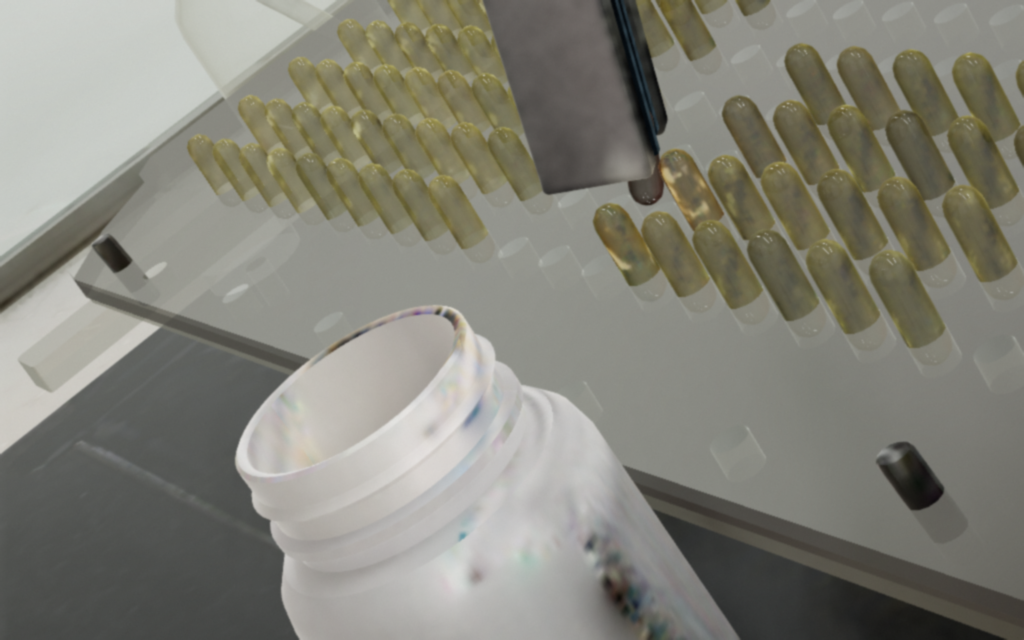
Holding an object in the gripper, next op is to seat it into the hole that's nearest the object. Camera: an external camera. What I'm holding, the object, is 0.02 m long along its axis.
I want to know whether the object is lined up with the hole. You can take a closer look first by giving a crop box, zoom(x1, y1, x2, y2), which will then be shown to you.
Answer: zoom(600, 170, 700, 270)
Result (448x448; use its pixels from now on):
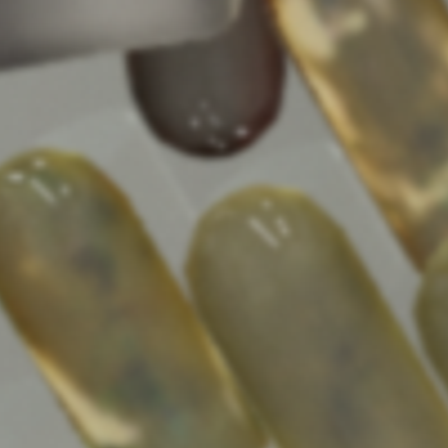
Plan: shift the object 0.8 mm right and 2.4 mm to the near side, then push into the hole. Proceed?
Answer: Not yet. That move goes the wrong way. Swing the object's back end 18 degrees left and 8 degrees to the far side, pivoting on its leading end. Shift the object 0.8 mm right and 2.4 mm to the far side. Then push it straight in.
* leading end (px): (221,149)
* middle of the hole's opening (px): (268,189)
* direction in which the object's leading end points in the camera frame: [0.18, 0.85, 0.50]
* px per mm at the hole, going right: 25.5
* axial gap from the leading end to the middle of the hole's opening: 3.5 mm
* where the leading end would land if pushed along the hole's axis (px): (263,220)
